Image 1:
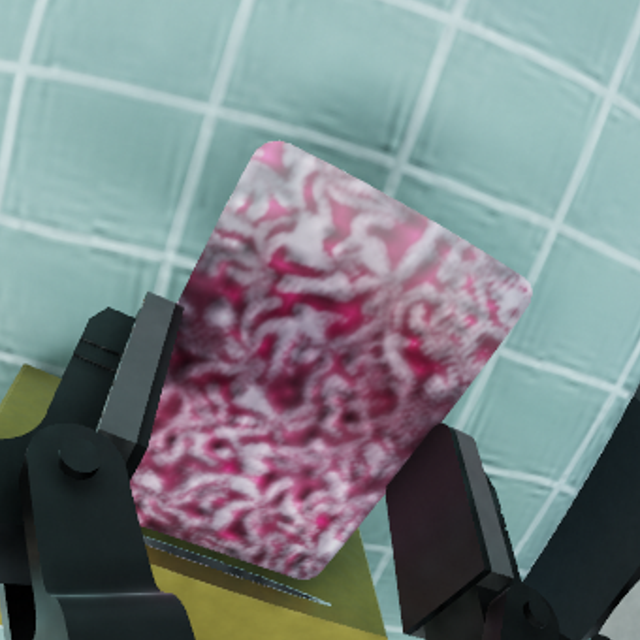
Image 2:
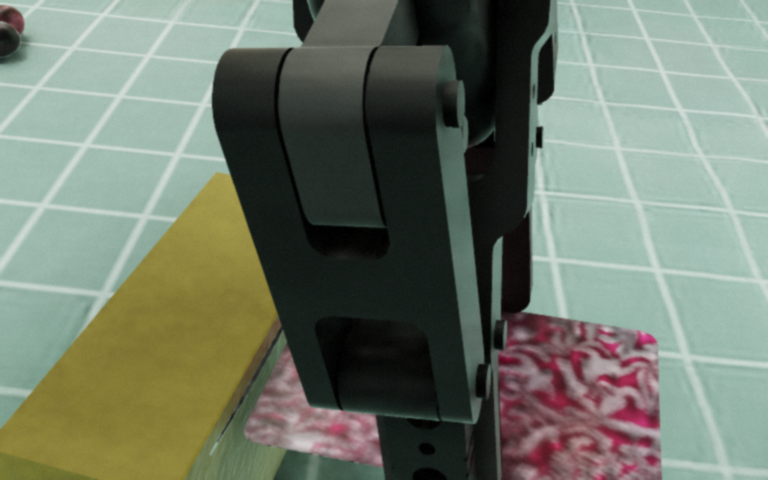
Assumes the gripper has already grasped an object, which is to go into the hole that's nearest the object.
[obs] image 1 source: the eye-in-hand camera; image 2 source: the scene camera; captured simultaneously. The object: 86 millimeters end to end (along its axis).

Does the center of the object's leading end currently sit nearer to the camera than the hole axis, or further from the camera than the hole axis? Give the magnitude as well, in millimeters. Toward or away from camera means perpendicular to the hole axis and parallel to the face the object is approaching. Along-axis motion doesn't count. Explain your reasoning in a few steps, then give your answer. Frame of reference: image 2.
Image 2: leading end at (281, 352), hole at (268, 353)
Image 1: leading end at (202, 547), hole at (210, 562)
Let g be the gap along the axis, d the offset away from image 2's camera, and s the offset downward in image 2
s ≈ -1.0 mm
In image 2 it looks 3.0 mm out along the axis: 0.97 g + 0.26 d = 3.0
In image 1 it looks -3.4 mm across the axis (right is positive): -0.92 d + 0.39 s = -3.4
Solving: g = 2.2 mm, d = 3.3 mm
So: further, 3.3 mm
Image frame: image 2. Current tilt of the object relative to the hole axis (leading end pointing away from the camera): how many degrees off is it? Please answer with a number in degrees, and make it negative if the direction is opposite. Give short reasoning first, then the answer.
If it were straight, the object would be seen about 76° from end-on
It's seen about 74° from end-on
Its back end leans 76 - 74 = 2° nearer to the camera, so its leading end points further from the camera
So: 2
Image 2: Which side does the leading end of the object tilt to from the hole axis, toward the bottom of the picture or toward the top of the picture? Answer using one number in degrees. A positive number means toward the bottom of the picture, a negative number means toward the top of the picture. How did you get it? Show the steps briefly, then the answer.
Leading end at (281, 352)
50 mm back along its center line: (493, 389)
If it were straight, that would be at (490, 403)
The difference has a component of 14.4 px toward the top of the picture
At about 4.48 px/mm, that's 14.4 / 4.48 = 3.2 mm
Its back end leans asin(3.2 / 50) = 4° that way, so its leading end points toward the bottom of the picture
So: 4
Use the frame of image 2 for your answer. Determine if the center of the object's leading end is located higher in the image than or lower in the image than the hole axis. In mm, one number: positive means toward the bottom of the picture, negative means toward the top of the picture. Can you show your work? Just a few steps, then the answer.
Leading end at (281, 352), hole at (268, 353)
Gap along the axis ≈ 2.2 mm
Pushed straight in, it lands at (272, 350)
Its miss has a component of 4.3 px toward the top of the picture
Scale that way ≈ 4.33 px/mm
Offset = 4.3 / 4.33 = 1.0 mm
So: -1.0
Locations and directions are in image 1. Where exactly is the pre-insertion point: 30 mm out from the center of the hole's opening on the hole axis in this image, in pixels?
(272, 467)
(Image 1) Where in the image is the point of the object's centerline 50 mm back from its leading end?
(310, 378)
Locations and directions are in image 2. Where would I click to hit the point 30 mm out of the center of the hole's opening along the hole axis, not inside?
(393, 384)
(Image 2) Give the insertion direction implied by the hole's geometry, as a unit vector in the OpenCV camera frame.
[-0.96, -0.21, 0.16]
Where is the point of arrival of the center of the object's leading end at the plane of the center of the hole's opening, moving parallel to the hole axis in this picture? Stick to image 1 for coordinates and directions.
(198, 553)
